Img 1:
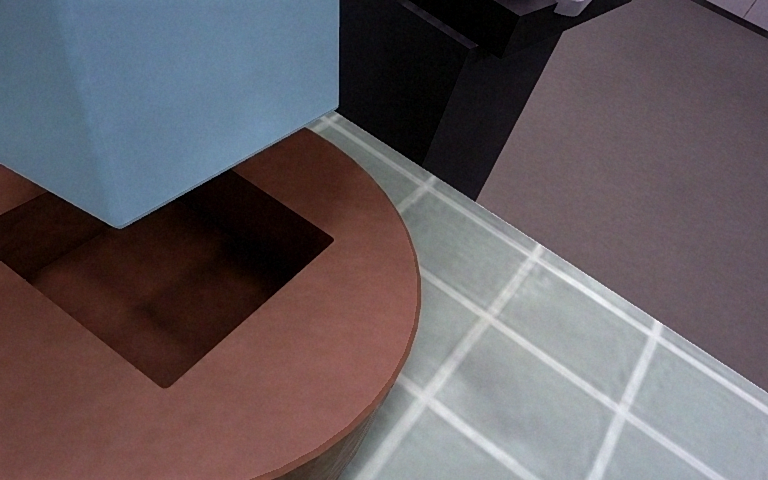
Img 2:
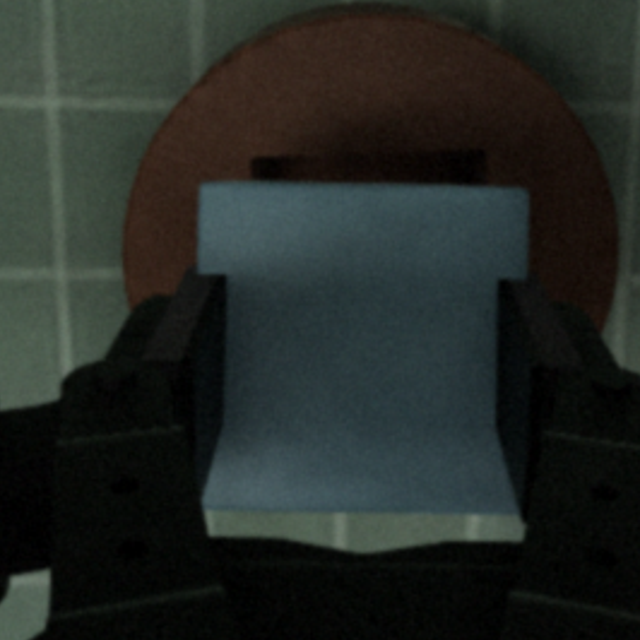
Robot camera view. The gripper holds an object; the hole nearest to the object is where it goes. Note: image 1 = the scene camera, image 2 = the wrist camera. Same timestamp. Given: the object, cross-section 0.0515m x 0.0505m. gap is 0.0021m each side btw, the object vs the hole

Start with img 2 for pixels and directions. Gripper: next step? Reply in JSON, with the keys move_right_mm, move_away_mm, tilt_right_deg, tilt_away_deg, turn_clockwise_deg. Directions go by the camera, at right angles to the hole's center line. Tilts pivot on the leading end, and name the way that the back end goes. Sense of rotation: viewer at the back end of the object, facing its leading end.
{"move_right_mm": 3.6, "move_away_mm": 2.9, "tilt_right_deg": 0, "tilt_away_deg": 15, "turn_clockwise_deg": -3}
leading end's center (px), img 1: [148, 117]
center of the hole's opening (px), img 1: [169, 236]
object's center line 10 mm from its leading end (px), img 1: [137, 65]
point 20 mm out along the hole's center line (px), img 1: [172, 168]
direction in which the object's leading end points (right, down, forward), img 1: [-0.05, 0.79, 0.61]
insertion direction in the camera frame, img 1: [-0.27, 0.68, 0.68]
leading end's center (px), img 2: [358, 305]
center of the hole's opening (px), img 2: [371, 263]
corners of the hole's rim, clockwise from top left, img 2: [250, 157], [487, 149], [487, 364], [262, 372]
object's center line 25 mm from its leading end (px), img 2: [359, 323]
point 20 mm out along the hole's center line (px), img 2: [374, 294]
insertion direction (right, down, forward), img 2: [-0.02, -0.21, 0.98]
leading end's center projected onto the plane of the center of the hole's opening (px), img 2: [356, 253]
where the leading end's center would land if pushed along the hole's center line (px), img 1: [147, 237]
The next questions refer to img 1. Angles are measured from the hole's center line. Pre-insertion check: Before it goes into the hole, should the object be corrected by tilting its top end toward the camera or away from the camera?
Its top end should be tilted 10° toward the camera.
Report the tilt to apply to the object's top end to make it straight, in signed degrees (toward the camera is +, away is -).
+10°
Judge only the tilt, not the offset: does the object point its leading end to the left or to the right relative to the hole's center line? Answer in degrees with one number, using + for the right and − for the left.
10
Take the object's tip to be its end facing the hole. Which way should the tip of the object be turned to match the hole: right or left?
Left
